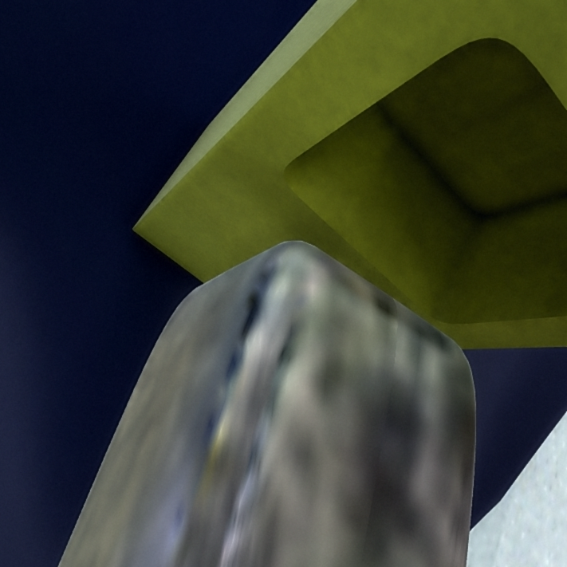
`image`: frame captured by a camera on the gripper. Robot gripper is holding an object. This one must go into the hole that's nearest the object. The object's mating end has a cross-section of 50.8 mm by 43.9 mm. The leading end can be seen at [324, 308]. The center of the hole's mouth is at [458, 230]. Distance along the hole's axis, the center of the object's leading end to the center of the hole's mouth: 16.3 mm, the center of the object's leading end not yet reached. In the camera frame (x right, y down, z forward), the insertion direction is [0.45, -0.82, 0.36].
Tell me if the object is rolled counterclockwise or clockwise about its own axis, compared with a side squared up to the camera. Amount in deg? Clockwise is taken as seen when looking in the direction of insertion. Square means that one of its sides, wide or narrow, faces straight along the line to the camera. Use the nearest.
35.2 deg clockwise

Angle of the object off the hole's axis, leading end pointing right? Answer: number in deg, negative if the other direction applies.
-10.4

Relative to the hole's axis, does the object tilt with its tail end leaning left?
no

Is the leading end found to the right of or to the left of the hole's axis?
left

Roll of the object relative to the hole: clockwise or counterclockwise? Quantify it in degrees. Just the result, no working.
0.4 deg clockwise

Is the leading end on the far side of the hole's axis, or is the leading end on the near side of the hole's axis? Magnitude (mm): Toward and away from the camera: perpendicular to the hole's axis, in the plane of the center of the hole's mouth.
16.9 mm to the far side

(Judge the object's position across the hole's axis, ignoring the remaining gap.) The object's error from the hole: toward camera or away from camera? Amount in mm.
Away from camera, 16.9 mm.
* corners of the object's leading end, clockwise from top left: [200, 281], [301, 225], [465, 339], [338, 358]
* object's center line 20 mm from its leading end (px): [299, 402]
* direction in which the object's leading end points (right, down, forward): [0.29, -0.87, 0.39]
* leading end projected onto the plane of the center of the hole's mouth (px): [354, 246]
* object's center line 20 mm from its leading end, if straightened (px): [281, 395]
